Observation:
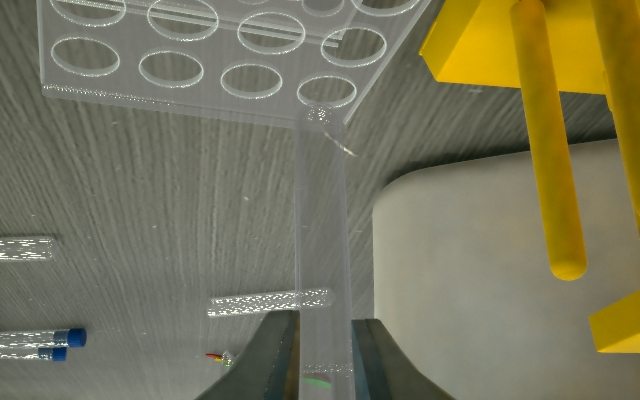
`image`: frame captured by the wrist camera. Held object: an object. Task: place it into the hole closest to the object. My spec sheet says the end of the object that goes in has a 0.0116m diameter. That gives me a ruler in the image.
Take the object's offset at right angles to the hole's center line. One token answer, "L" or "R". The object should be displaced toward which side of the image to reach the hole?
R
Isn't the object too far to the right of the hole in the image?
No
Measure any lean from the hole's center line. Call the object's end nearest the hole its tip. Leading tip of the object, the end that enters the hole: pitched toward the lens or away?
Away
